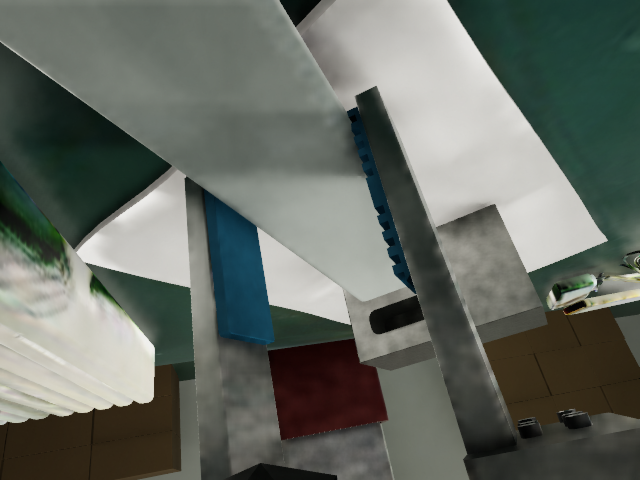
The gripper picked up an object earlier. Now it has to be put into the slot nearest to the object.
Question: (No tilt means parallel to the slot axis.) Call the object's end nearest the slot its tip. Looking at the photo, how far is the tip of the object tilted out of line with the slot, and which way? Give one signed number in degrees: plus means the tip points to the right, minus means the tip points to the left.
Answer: -4°
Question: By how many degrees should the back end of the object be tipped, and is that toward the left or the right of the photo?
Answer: 4°, toward the left.
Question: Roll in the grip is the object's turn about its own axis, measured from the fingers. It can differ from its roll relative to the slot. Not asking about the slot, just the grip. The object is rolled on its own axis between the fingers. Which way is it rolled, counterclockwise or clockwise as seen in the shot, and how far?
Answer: Counterclockwise, 2°
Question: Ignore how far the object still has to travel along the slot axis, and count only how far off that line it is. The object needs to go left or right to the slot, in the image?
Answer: Left
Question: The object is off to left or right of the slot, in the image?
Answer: Right
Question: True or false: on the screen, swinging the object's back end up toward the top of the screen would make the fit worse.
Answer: True
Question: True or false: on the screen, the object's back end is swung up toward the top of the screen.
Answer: True
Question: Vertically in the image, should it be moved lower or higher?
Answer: Lower
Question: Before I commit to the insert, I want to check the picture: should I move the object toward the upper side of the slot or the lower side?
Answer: Move it toward the lower side in the picture.
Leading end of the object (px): x=394, y=277
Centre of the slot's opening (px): x=407, y=311
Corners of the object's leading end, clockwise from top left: x=352, y=281, x=432, y=250, x=441, y=273, x=358, y=303
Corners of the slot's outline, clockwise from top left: x=367, y=312, x=443, y=285, x=452, y=310, x=373, y=336
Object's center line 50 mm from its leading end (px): x=357, y=238
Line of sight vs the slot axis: 21°
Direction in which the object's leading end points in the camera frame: [0.43, 0.37, 0.82]
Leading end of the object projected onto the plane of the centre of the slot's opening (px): x=408, y=288
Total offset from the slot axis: 11.9 mm
